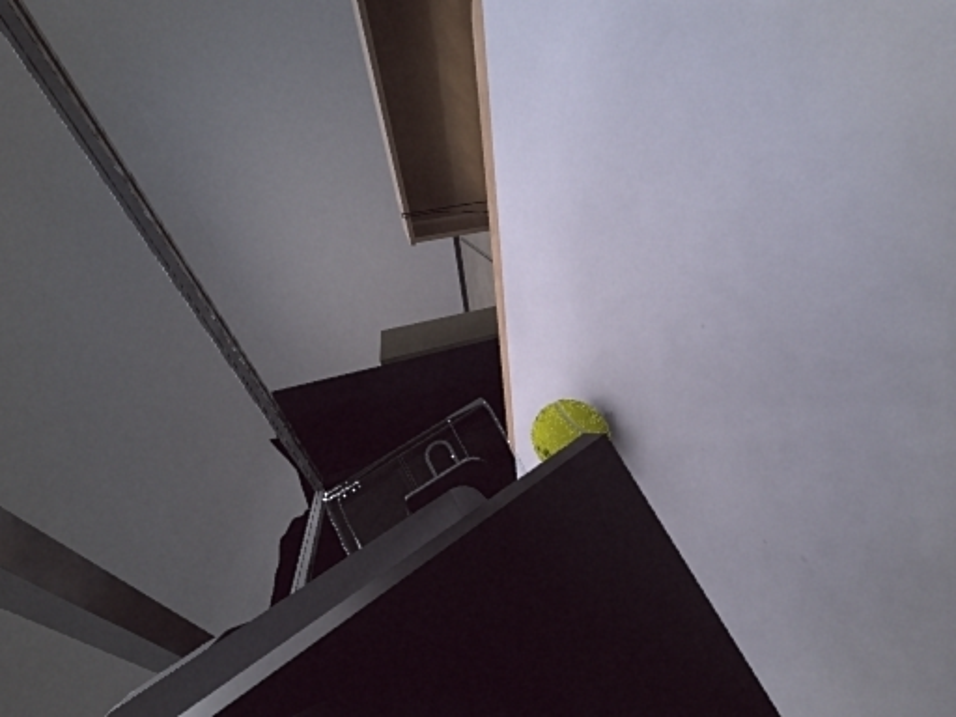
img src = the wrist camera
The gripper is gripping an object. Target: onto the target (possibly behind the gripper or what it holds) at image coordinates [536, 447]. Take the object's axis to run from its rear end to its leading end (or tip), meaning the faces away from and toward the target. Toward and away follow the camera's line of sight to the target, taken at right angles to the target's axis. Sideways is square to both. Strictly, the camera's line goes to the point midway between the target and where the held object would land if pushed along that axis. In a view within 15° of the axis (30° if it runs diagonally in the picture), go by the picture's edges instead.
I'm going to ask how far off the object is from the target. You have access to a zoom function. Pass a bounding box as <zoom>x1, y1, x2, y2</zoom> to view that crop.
<zoom>370, 280, 800, 710</zoom>
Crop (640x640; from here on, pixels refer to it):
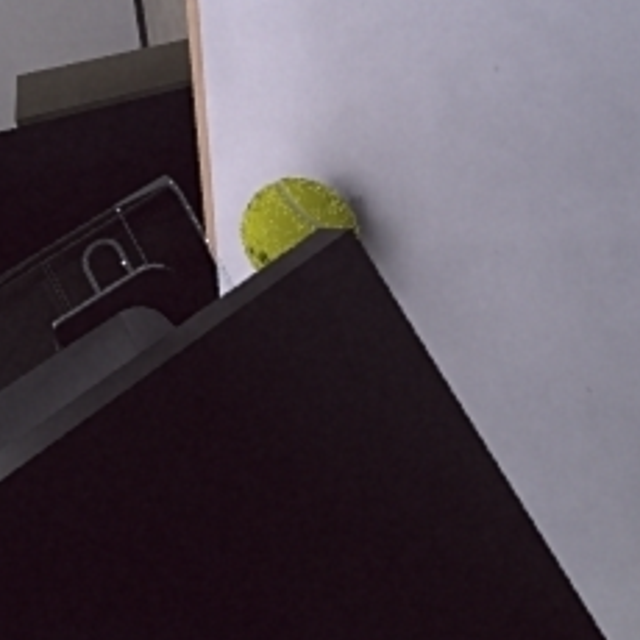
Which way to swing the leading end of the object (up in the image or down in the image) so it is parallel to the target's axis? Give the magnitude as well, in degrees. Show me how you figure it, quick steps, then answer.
Leading end at x=171, y=272
50 mm back along its center line: x=91, y=324
If it were straight, that would be at x=82, y=300
The difference has a component of 25.7 px down in the image
At about 2.02 px/mm, that's 25.7 / 2.02 = 12.7 mm
Its rear end leans asin(12.7 / 50) = 15° that way, so its leading end points up in the image
So: down, 15 degrees
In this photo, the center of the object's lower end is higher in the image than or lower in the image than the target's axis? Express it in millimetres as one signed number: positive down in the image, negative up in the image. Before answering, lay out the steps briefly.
Leading end at x=171, y=272, target at x=248, y=248
Gap along the axis ≈ 47.4 mm
Pushed straight on, it lands at x=249, y=247
Its miss has a component of 0.4 px up in the image
Scale that way ≈ 1.83 px/mm
Offset = 0.4 / 1.83 = 0.2 mm
So: -0.2
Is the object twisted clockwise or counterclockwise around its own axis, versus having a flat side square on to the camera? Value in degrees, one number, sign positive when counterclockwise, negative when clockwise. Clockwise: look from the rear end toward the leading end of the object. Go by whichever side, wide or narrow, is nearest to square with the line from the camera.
-11
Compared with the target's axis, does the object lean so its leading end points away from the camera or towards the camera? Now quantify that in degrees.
0 degrees
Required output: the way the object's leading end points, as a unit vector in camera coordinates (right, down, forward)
[0.85, -0.46, 0.26]
